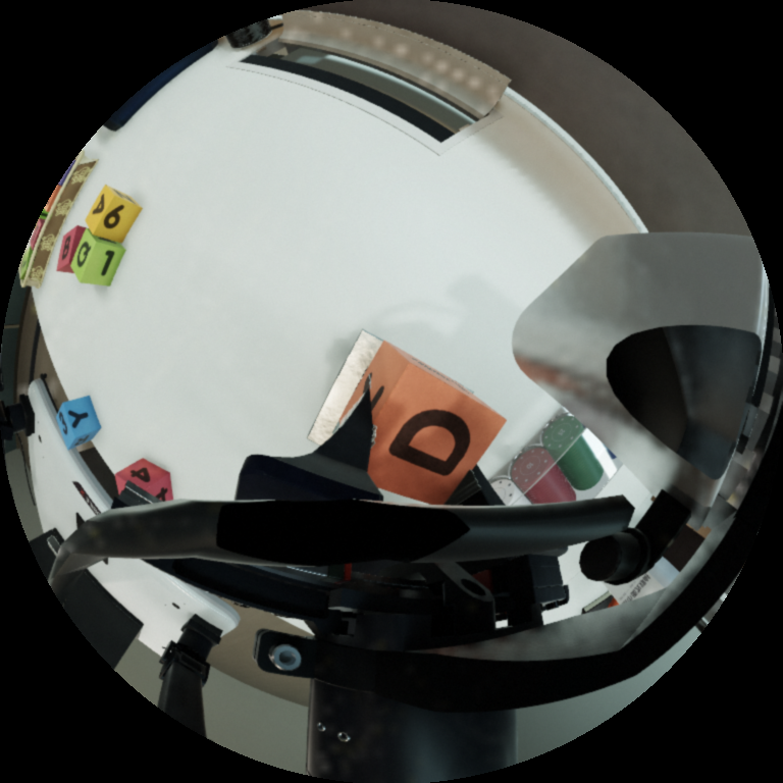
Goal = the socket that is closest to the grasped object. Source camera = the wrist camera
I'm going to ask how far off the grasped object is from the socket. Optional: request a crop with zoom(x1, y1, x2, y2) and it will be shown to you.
zoom(270, 310, 550, 590)
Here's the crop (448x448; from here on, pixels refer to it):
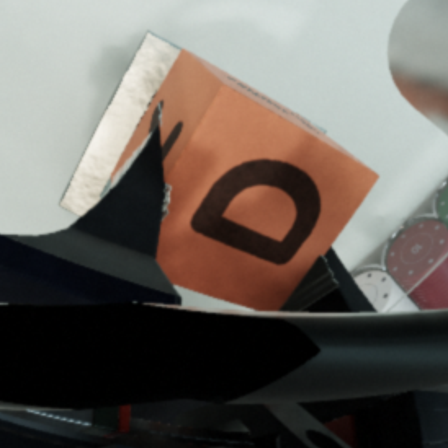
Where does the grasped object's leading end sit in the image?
(208, 145)
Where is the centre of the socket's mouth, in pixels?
(184, 174)
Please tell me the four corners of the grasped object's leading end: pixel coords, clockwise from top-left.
(182, 47), (301, 116), (230, 226), (110, 174)
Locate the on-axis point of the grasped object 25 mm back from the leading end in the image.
(227, 176)
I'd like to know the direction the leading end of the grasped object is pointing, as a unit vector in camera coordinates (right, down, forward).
[-0.19, -0.33, 0.92]
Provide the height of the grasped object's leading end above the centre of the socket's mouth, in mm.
22.6
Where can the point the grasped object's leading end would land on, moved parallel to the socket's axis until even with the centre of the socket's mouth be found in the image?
(205, 133)
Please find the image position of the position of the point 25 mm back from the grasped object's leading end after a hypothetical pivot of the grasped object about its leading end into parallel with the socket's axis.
(214, 163)
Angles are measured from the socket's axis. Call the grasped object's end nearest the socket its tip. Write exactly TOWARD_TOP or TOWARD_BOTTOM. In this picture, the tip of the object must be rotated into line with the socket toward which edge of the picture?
TOWARD_BOTTOM
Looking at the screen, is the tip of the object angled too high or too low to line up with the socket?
Too high
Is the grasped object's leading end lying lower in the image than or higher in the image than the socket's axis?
higher
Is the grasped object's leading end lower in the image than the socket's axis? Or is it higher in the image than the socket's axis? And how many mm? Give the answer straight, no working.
17.0 mm higher
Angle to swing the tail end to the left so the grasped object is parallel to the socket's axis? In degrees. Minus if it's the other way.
9
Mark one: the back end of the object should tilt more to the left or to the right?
left
